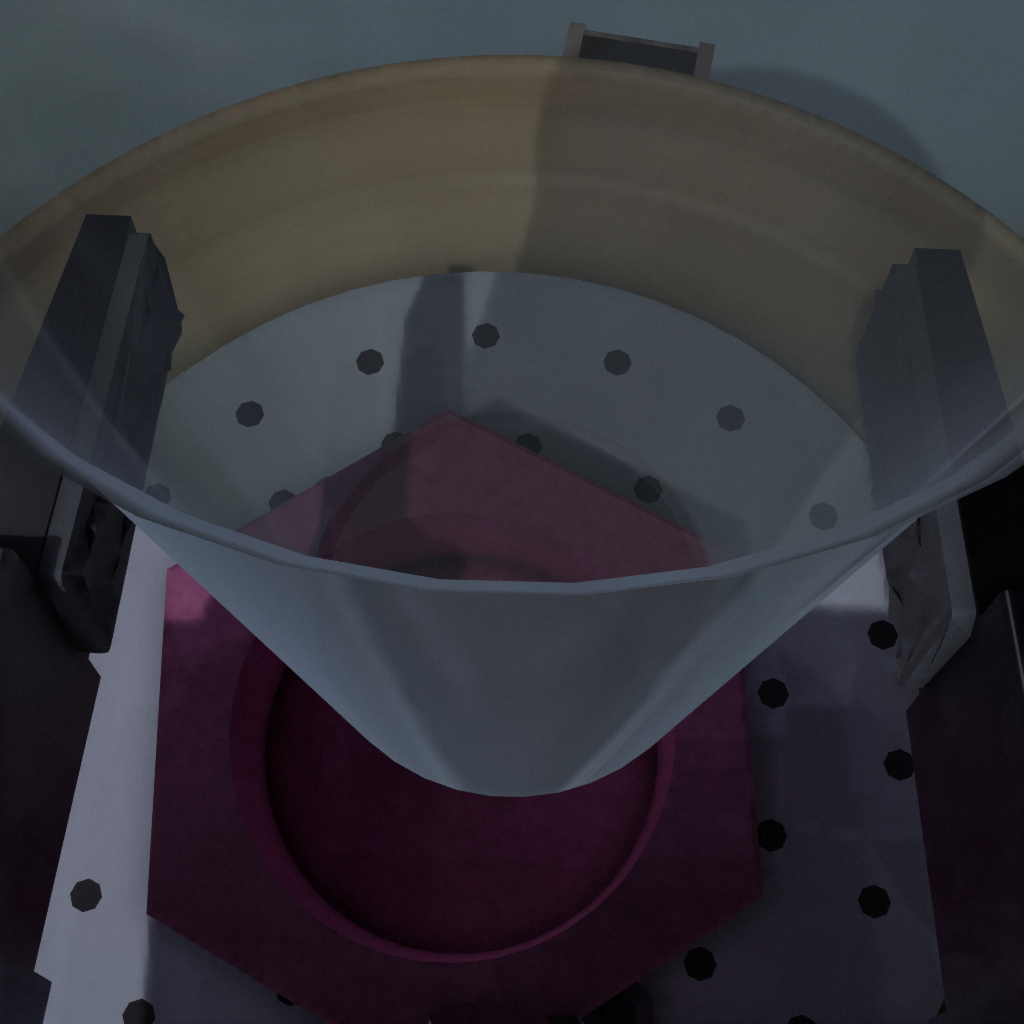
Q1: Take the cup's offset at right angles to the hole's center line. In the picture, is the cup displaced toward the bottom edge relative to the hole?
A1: No
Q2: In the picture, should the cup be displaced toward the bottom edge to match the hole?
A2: Yes
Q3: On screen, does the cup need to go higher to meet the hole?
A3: No
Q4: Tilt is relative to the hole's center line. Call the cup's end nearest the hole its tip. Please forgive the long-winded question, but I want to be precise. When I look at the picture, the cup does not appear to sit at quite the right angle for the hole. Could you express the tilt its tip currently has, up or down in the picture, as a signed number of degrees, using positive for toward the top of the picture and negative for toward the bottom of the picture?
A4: -6°
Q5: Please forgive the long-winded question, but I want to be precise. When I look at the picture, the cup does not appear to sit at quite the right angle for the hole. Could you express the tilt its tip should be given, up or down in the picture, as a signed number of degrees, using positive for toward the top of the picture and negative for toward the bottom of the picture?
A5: +6°
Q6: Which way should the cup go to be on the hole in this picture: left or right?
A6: left
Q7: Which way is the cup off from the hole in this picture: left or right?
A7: right
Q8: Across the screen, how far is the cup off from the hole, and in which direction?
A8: 9.0 mm to the right
